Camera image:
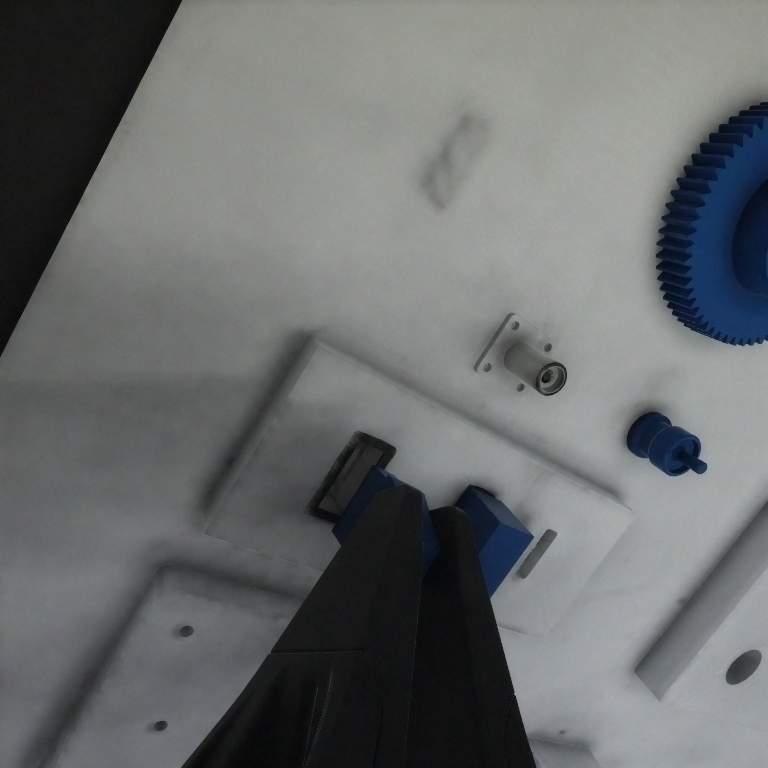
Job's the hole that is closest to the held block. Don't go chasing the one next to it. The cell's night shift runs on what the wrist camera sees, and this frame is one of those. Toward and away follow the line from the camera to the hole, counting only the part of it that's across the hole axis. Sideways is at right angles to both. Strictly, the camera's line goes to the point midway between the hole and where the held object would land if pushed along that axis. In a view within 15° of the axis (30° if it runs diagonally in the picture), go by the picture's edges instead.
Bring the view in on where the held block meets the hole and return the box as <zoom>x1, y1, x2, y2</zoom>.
<zoom>260, 370, 460, 570</zoom>
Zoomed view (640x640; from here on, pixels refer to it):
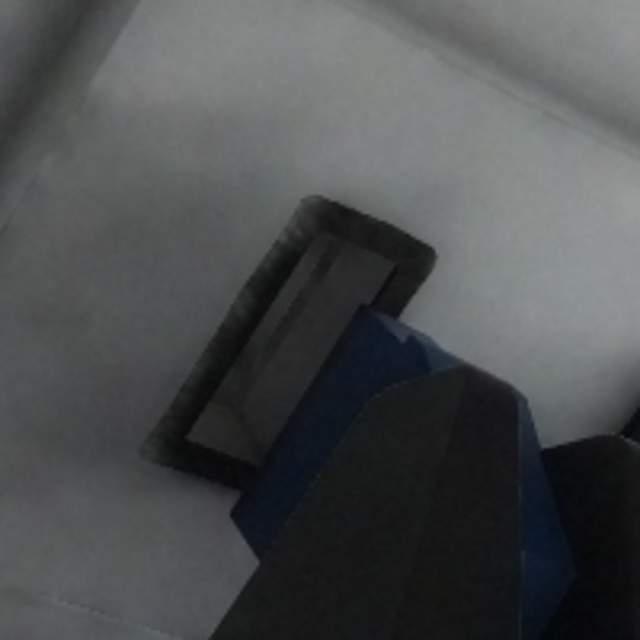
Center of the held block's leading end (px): [329, 424]
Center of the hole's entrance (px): [292, 354]
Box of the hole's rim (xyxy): [181, 227, 403, 474]
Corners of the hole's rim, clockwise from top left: [319, 227], [403, 265], [266, 474], [181, 443]
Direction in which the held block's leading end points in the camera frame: [-0.39, -0.27, 0.88]
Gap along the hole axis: 4 mm
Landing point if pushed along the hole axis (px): [313, 395]
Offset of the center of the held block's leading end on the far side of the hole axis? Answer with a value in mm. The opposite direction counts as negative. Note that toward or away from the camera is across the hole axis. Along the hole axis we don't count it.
+4
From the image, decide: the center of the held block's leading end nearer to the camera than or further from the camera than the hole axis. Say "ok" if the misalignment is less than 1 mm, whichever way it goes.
Further
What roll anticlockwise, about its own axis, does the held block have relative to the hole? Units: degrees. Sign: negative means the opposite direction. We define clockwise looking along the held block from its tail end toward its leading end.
-3
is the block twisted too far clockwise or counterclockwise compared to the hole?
clockwise
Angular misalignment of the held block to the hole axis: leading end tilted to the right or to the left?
Left
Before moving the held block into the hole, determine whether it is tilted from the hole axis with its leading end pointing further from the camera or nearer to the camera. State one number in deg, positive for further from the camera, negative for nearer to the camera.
+4
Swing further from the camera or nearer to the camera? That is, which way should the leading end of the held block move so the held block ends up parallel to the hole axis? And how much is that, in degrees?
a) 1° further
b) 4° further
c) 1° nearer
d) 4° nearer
d
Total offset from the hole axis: 4 mm
